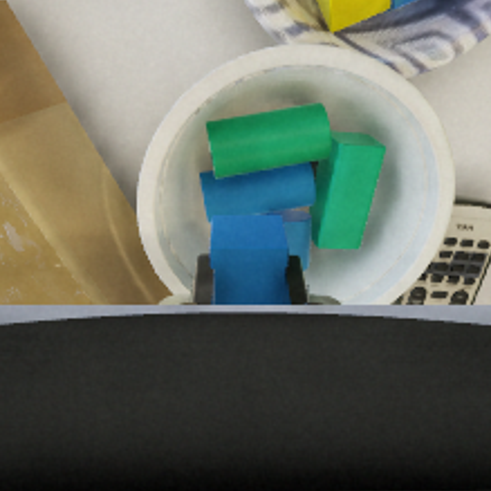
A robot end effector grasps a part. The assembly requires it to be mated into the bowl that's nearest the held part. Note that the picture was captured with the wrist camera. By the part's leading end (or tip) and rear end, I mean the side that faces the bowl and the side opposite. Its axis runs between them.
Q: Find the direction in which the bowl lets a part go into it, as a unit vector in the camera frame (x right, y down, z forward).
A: [-0.04, -0.45, 0.89]

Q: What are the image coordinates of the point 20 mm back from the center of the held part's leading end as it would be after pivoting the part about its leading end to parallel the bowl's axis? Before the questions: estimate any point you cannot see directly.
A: [248, 298]

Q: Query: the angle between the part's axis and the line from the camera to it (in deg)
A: 33°

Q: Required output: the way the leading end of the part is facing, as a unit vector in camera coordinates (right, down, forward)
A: [-0.02, -0.46, 0.89]

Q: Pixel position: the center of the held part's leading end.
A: [246, 273]

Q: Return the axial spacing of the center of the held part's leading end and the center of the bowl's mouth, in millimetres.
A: 26.2 mm

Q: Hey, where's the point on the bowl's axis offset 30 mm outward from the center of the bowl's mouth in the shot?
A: [305, 242]

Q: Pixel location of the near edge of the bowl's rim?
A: [271, 68]

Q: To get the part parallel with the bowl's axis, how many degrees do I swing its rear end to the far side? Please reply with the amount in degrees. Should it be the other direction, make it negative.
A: 0

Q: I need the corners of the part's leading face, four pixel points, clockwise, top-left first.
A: [212, 214], [282, 213], [276, 325], [214, 325]

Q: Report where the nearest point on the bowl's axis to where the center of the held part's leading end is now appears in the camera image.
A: [303, 238]

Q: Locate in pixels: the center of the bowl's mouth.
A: [295, 212]

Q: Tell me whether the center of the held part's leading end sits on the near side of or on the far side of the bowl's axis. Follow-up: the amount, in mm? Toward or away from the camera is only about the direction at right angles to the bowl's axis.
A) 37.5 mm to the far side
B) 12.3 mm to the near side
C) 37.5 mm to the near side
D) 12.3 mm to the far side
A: D

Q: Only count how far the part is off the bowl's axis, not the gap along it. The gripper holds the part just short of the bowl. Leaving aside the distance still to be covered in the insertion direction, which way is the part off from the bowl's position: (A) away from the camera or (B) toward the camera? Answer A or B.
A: A

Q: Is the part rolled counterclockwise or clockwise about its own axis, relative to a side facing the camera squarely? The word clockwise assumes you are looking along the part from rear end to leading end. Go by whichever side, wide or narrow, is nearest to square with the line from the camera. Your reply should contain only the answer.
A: Clockwise

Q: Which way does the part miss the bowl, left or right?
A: left

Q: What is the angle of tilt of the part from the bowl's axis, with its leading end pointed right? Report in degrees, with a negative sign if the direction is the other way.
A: 1

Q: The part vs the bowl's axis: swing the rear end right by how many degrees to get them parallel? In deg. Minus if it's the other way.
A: 1

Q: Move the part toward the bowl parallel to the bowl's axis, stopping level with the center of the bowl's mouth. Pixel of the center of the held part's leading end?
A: [243, 245]

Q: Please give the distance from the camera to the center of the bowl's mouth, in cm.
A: 23.9 cm

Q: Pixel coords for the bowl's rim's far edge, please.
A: [314, 323]
